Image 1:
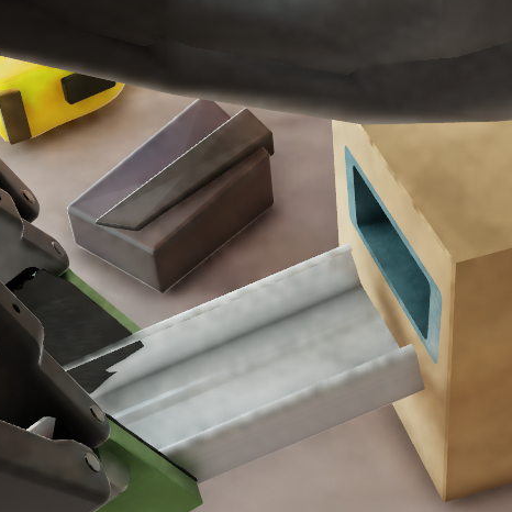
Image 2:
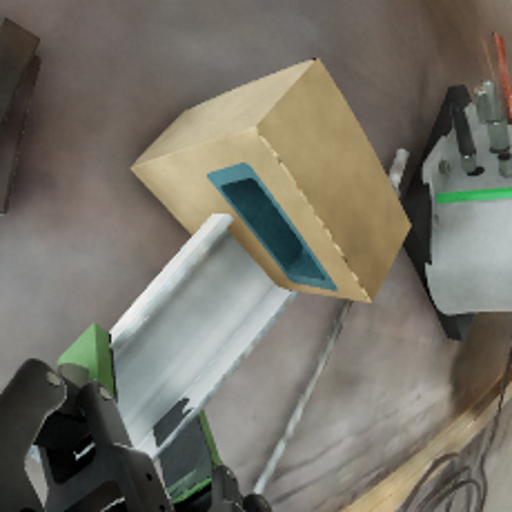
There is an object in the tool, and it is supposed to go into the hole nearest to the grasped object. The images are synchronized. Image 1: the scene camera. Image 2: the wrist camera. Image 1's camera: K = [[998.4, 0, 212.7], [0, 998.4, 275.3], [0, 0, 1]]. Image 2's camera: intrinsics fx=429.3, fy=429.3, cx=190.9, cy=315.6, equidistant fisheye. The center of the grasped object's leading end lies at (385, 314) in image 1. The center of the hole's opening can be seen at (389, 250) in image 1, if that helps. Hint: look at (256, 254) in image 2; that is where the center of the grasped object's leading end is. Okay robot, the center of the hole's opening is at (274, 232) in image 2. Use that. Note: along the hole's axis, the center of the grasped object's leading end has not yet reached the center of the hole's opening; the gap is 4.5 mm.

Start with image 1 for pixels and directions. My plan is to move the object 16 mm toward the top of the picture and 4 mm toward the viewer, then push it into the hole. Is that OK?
Not yet. Tilt the object's rear end 7.7 degrees toward the top of the picture and 6.5 degrees toward the viewer, pivoting on its leading end. Twist it 3.5 degrees clockwise, as seen from its rear end. Then make that move, and push it straight in.

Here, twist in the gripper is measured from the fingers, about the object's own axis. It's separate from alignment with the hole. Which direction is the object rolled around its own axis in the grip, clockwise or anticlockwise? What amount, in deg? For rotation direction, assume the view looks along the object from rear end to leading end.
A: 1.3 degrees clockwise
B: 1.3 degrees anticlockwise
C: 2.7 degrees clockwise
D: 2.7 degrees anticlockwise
D
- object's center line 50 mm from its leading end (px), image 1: (212, 386)
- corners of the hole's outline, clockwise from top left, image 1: (352, 162), (430, 283), (428, 346), (355, 222)
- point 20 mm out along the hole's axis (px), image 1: (316, 269)
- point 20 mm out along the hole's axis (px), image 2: (246, 271)
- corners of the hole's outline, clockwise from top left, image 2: (216, 183), (253, 177), (327, 280), (289, 275)
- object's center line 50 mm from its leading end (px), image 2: (176, 346)
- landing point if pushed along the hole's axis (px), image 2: (261, 246)
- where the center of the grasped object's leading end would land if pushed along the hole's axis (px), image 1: (401, 309)
